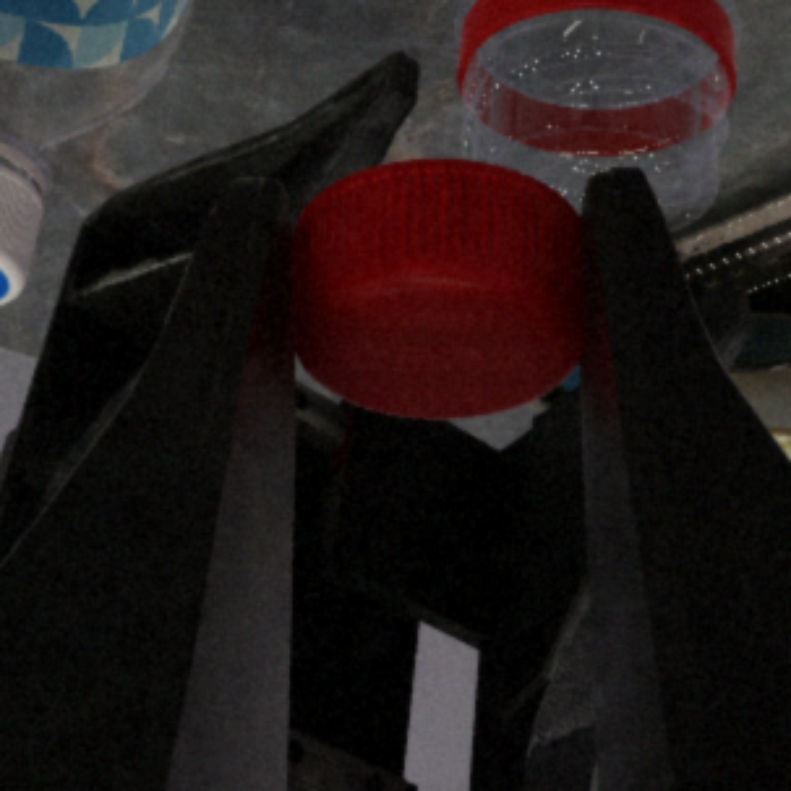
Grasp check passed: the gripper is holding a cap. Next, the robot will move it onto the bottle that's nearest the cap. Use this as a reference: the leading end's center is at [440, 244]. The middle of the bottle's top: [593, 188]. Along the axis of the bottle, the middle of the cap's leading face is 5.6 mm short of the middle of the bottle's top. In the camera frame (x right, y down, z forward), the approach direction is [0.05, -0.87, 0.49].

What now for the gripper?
Swing the cap's back end 3° left and 6° away from the camera, pivoting on its leading end. Move the cap 14.6 mm right and 2.9 mm toward the camera. Then push it straight on.

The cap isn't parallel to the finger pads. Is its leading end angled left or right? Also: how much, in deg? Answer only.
0°

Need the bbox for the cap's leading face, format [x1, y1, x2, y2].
[294, 157, 586, 320]

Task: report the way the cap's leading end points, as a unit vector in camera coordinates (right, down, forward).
[-0.01, -0.81, 0.58]

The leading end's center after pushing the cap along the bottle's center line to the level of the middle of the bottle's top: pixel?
[444, 194]
